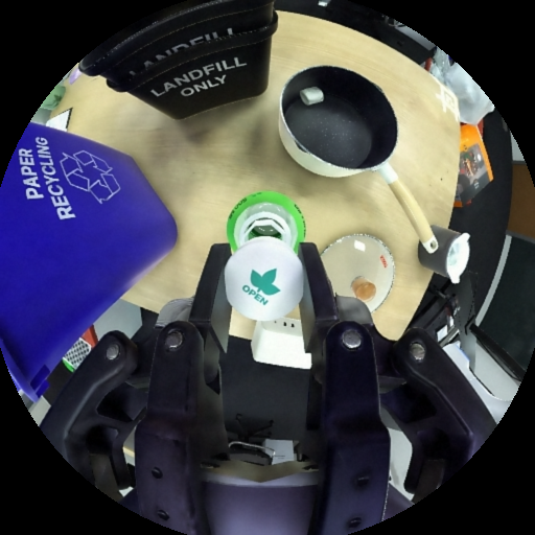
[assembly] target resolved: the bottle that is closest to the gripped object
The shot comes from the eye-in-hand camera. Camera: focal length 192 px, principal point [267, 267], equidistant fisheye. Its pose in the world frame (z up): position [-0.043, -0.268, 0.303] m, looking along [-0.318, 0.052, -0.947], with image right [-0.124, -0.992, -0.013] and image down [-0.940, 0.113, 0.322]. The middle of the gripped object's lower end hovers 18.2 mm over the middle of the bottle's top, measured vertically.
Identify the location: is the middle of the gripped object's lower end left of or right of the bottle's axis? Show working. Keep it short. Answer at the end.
Leading end at [265, 269], bottle at [264, 244]
Gap along the axis ≈ 18.2 mm
Pushed straight on, it lands at [265, 258]
Its miss has a component of 1.6 px right
Scale that way ≈ 1.88 px/mm
Offset = 1.6 / 1.88 = 0.9 mm
=> Right
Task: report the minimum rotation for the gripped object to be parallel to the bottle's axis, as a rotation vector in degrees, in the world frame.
[-1, -6, 0]
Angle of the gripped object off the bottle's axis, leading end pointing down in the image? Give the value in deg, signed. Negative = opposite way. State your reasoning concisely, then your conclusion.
Leading end at [265, 269]
20 mm back along its center line: [263, 282]
If it were straight, that would be at [263, 288]
The difference has a component of 5.8 px up in the image
At about 2.62 px/mm, that's 5.8 / 2.62 = 2.2 mm
Its tail end leans asin(2.2 / 20) = 6° that way, so its leading end points down in the image
=> 6
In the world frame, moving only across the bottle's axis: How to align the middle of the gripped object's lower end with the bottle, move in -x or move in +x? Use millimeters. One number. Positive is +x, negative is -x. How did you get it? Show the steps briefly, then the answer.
Move right ≈ -0.8 mm, along [-0.12, -0.99, 0.00]
Move down in the image ≈ -7.7 mm, along [-0.99, 0.12, 0.00]
x: -0.8 × -0.12 + -7.7 × -0.99 = 7.7 mm
=> 7.7
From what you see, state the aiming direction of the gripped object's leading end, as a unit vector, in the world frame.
[-0.11, 0.02, -0.99]
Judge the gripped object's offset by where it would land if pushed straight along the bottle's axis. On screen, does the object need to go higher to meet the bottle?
Yes
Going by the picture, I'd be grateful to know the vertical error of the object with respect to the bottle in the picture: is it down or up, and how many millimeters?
Down, 7.7 mm
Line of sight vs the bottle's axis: 12°
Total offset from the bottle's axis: 7.7 mm
